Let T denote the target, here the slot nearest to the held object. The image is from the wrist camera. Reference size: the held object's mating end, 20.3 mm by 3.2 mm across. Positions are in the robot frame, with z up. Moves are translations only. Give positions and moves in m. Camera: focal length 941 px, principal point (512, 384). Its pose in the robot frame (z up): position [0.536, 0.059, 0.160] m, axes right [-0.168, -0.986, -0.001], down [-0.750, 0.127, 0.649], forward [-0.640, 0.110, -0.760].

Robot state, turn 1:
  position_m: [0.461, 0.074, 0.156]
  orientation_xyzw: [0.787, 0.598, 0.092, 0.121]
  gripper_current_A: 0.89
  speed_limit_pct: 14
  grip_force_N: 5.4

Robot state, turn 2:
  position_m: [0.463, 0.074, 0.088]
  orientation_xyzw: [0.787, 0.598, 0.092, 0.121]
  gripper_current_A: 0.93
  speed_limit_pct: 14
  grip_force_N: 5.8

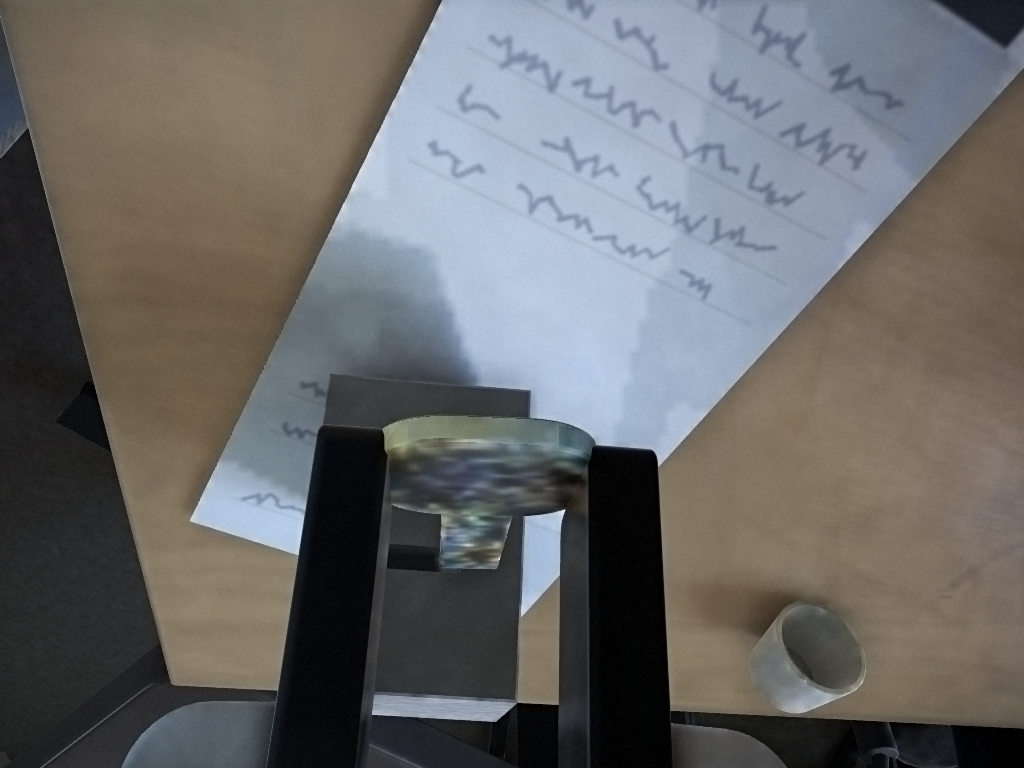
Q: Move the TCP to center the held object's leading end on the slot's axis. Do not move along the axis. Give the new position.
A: [0.468, 0.084, 0.083]
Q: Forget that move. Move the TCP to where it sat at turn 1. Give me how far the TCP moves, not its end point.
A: [-0.002, 0.000, 0.068]
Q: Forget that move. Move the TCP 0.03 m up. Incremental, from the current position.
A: [0.000, 0.000, 0.030]
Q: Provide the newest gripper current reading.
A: 0.93 A
